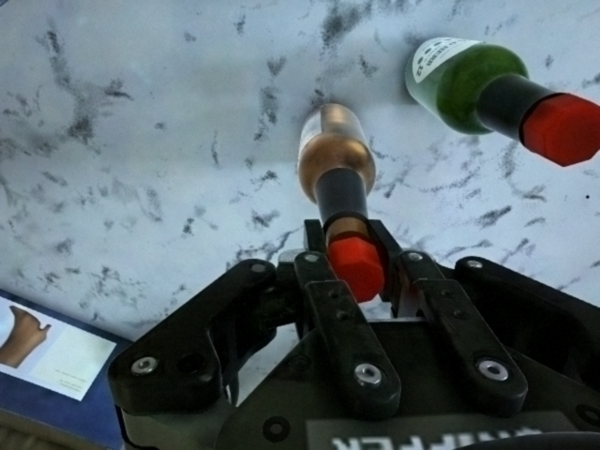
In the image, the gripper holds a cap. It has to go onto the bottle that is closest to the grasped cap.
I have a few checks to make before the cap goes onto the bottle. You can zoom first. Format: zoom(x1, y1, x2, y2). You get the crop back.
zoom(280, 190, 390, 300)
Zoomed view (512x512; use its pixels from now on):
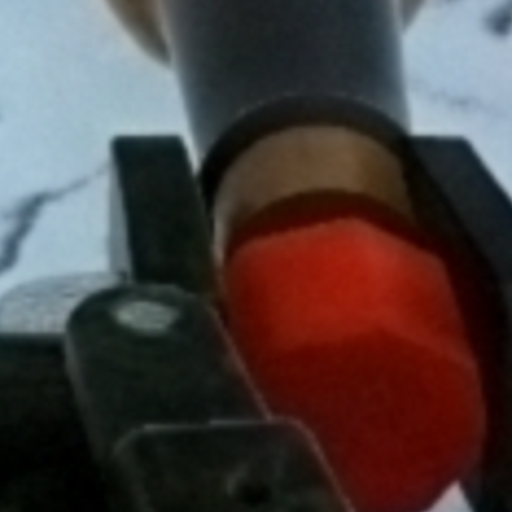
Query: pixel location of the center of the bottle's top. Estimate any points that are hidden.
[324, 278]
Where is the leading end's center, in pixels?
[321, 329]
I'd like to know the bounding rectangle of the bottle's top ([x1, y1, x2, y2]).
[220, 189, 431, 362]
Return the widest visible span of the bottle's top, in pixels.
212
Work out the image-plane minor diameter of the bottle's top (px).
172
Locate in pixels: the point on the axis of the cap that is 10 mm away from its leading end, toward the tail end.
[342, 403]
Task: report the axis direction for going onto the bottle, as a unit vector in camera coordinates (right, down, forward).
[0.04, -0.50, 0.86]
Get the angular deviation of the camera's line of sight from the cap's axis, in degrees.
40
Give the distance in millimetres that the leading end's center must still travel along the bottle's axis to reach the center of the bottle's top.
10.9 mm
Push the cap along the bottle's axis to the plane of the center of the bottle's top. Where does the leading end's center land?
[312, 262]
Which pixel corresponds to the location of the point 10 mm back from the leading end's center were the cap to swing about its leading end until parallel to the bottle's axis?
[330, 399]
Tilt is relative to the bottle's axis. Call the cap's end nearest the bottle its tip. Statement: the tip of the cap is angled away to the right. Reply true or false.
false
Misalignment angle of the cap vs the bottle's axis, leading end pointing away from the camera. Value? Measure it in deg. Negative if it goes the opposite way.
-3
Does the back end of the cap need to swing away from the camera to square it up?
No
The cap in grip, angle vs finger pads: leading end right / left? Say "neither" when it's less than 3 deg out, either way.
neither
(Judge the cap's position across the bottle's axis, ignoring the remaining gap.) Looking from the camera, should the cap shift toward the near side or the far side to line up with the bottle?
Far side
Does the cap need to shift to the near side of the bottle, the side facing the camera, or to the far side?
far
